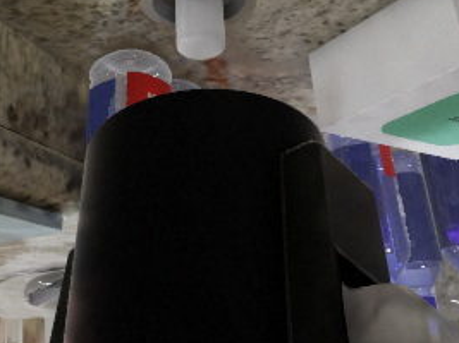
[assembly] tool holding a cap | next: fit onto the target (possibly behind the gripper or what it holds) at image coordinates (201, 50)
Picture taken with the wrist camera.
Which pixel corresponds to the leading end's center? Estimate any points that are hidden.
[205, 162]

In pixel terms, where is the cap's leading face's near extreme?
[202, 87]

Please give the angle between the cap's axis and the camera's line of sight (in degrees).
58°

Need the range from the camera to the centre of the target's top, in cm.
15.0 cm

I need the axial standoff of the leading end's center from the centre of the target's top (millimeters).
29 mm

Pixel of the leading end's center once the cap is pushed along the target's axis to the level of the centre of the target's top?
[200, 44]

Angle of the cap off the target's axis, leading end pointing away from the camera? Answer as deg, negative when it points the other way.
15

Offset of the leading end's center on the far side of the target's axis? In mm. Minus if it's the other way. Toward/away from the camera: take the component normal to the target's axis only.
-3

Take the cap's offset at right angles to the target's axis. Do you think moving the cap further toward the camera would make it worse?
Yes

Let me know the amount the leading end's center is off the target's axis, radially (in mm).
3 mm
